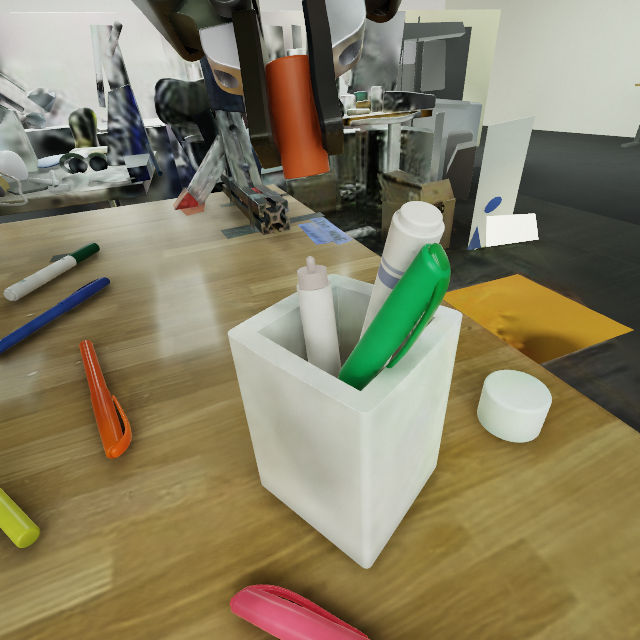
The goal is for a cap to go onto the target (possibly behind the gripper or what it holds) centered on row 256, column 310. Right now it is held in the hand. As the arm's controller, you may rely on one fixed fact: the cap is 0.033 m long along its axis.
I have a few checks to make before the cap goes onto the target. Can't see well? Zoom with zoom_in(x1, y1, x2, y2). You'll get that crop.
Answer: zoom_in(170, 30, 430, 290)
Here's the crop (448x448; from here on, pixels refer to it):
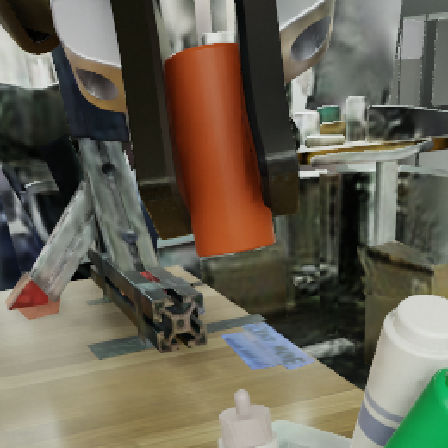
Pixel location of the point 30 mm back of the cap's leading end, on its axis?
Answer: (207, 72)
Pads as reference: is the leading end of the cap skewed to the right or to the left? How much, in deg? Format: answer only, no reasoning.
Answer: 0°
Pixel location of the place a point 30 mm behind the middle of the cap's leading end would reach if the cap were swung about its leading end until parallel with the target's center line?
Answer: (222, 68)
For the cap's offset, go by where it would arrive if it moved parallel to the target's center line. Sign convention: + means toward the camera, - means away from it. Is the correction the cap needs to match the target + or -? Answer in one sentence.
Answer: The correction is -.
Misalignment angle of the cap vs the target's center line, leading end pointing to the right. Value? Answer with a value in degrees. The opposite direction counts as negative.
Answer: 5
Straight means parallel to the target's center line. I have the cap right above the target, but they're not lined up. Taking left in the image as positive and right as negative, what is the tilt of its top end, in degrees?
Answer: 5°
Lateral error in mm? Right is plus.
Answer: 1.2 mm
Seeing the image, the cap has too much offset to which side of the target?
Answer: The right
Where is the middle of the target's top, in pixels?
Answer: (241, 391)
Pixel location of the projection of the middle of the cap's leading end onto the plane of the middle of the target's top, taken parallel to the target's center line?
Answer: (247, 394)
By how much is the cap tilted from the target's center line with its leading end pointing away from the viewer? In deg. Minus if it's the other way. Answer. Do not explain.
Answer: -7
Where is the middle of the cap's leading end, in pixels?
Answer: (236, 249)
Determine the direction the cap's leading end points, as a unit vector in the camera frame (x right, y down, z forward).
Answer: [0.16, 0.89, 0.43]
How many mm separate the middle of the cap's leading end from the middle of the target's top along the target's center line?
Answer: 31.1 mm
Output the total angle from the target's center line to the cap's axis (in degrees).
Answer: 9°
